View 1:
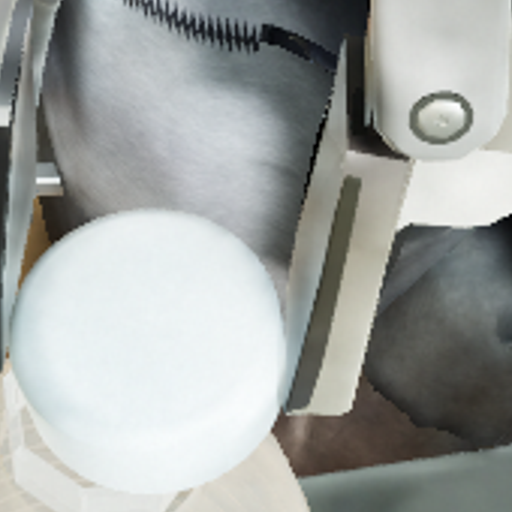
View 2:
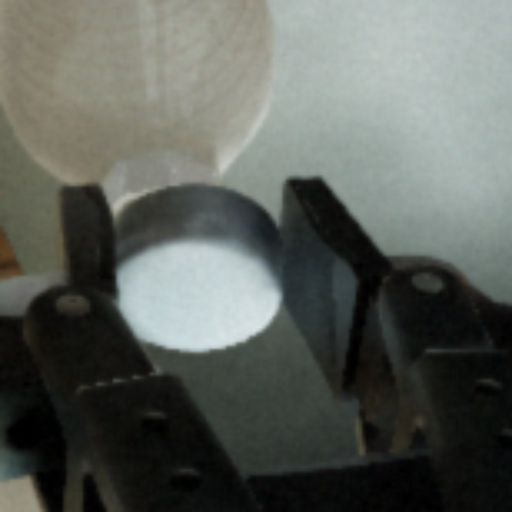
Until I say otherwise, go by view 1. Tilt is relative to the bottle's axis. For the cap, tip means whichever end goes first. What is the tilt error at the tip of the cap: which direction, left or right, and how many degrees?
Right, 11°
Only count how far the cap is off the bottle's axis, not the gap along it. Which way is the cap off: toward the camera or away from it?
Away from the camera, 2.1 mm.
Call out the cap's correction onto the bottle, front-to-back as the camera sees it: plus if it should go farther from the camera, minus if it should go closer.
-2.1 mm
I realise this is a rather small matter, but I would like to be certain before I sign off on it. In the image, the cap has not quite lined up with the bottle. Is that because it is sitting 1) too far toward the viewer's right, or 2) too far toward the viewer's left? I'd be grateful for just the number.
1
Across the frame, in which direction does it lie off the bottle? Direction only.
right
